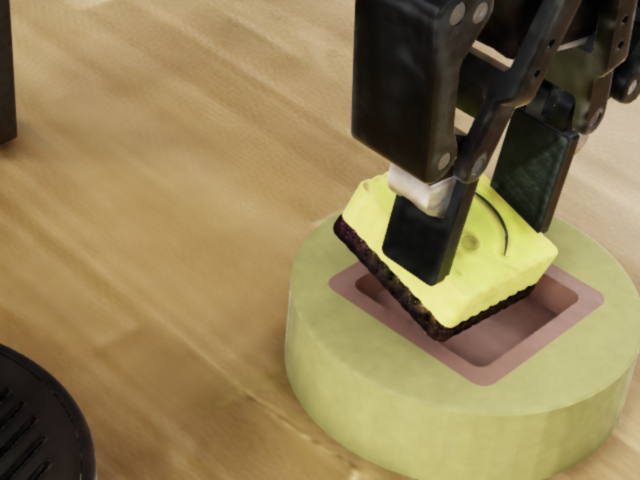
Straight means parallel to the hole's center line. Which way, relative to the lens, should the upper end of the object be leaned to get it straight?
Away from the lens

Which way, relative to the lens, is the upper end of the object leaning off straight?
Toward the lens

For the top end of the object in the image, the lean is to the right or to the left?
right

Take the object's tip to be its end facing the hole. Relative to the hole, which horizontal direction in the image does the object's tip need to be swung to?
Right

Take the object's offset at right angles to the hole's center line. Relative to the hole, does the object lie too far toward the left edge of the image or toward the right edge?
It lies too far toward the left edge.

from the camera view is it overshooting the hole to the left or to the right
to the left

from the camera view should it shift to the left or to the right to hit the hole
to the right

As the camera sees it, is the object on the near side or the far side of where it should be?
the near side

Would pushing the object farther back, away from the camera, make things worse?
No

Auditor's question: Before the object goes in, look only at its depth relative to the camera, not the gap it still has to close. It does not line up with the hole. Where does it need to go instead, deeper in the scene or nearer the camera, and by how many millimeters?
Deeper in the scene, 3.3 mm
